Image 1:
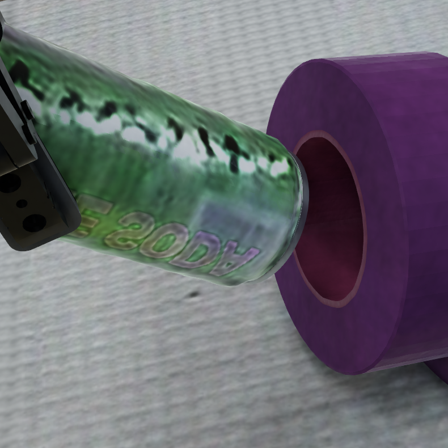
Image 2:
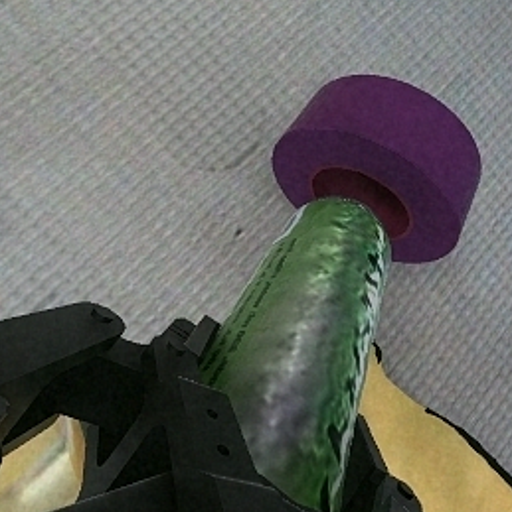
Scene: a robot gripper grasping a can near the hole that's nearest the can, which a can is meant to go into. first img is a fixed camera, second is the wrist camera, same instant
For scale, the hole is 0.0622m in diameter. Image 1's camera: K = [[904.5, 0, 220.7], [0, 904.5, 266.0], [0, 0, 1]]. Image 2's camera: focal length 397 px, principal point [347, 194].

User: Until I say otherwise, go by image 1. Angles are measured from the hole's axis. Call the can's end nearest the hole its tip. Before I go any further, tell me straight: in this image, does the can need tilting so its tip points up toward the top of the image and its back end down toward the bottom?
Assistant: Yes
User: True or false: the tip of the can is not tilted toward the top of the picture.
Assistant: True
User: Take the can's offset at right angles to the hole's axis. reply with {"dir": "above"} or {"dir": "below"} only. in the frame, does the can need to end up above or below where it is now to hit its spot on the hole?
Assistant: {"dir": "below"}
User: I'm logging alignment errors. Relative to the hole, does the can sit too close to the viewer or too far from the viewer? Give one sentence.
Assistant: It sits too close to the viewer.
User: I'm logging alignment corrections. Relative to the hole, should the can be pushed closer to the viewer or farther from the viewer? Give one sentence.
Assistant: It should be pushed farther from the viewer.
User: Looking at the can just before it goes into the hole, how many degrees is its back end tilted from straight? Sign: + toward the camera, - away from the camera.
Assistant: +19°
